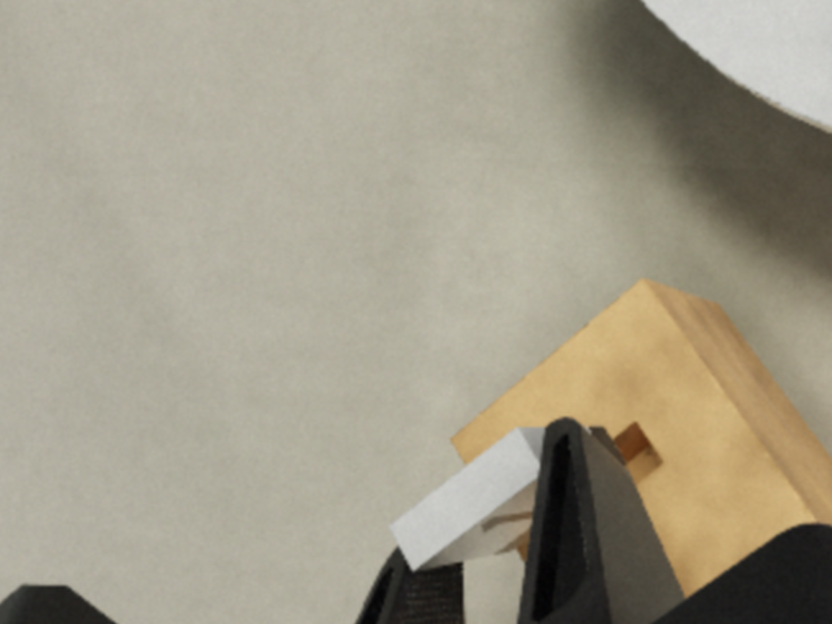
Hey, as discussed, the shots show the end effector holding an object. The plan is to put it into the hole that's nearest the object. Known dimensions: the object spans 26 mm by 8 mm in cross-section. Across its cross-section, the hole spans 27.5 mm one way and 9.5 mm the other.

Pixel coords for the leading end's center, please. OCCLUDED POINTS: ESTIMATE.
(561,488)
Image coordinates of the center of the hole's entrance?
(594,486)
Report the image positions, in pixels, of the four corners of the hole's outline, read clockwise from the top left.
(526,509), (635,420), (664,462), (553,551)
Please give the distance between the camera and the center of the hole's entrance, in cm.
26.1 cm
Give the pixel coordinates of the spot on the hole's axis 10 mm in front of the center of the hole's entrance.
(571,486)
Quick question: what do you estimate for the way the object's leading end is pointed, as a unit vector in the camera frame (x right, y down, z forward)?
[0.37, 0.16, 0.91]
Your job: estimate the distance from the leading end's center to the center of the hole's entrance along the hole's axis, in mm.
22 mm
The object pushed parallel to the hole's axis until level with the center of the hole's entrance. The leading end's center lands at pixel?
(612,487)
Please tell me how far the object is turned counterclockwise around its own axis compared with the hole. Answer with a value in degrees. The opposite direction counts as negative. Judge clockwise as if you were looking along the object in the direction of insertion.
-2
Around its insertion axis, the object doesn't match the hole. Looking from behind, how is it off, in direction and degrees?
Clockwise by 2°
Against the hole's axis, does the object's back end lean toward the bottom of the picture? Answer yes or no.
yes
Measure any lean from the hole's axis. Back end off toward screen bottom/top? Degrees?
Toward screen bottom, 2°
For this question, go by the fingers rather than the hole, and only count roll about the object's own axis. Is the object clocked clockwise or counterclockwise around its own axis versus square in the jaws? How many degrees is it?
0°
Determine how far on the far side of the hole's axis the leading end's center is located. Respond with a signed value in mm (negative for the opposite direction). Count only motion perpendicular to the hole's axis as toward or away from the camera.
-4
